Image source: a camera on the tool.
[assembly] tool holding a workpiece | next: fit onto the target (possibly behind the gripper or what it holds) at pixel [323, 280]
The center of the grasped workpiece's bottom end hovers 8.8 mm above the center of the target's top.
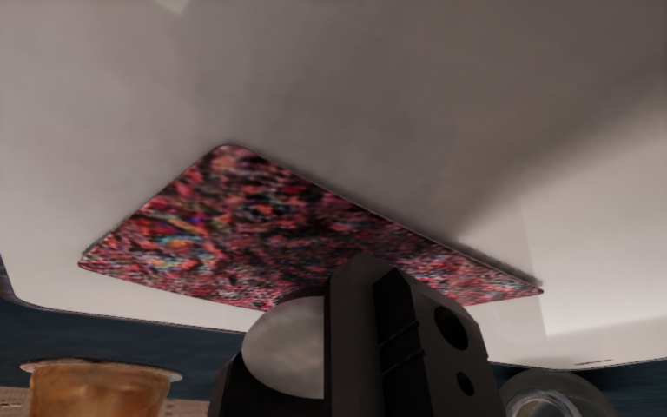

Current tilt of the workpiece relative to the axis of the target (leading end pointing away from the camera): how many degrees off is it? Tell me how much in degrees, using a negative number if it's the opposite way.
22
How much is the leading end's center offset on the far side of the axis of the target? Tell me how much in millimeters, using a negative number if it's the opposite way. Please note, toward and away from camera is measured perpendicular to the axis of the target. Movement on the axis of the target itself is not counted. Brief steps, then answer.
Leading end at (323, 317), target at (323, 280)
Gap along the axis ≈ 8.8 mm
Pushed straight on, it lands at (324, 274)
Its miss has a component of 6.2 px nearer to the camera
Scale that way ≈ 1.59 px/mm
Offset = 6.2 / 1.59 = 3.9 mm
Answer: -3.9
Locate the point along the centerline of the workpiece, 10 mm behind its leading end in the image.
(322, 365)
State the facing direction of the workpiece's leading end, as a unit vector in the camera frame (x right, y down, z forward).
[0.00, -0.65, 0.76]
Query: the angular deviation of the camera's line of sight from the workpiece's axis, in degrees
54
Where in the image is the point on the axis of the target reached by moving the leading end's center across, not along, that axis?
(322, 322)
